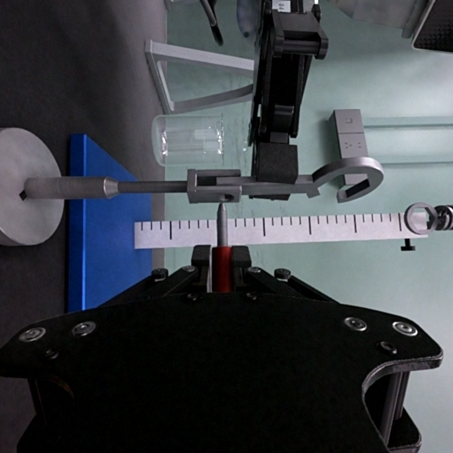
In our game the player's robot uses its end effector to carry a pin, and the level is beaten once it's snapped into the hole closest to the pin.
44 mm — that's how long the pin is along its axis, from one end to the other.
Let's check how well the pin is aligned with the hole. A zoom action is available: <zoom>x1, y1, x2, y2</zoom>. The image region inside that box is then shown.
<zoom>170, 170, 270, 270</zoom>
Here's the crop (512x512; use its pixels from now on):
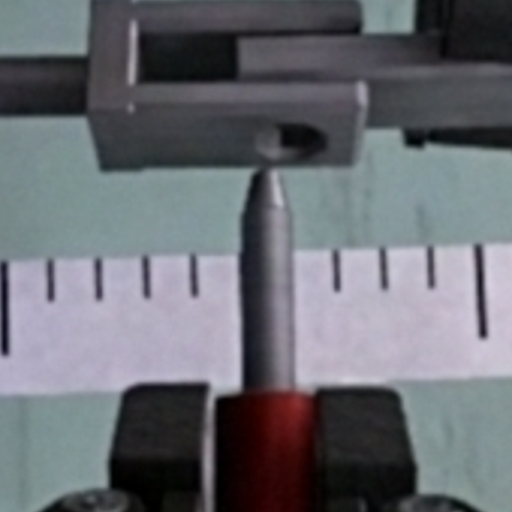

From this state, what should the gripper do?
Tilt the pin's rear end 10° nearer to the camera, pivoting on its leading end. Move the pin 3 mm to the right. Then push it straight in.

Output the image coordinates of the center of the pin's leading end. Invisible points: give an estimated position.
[265, 171]

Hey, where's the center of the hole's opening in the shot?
[291, 141]

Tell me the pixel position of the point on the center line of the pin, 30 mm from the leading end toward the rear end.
[269, 490]

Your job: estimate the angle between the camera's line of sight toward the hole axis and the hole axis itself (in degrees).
60°

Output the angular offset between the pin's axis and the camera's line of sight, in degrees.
71°

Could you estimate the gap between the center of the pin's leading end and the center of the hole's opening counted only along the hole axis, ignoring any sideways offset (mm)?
3 mm

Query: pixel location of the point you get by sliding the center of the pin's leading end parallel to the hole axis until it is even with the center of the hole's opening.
[265, 141]

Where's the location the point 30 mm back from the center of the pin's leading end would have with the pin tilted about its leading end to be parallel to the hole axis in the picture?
[269, 479]

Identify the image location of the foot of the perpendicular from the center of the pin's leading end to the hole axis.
[292, 171]
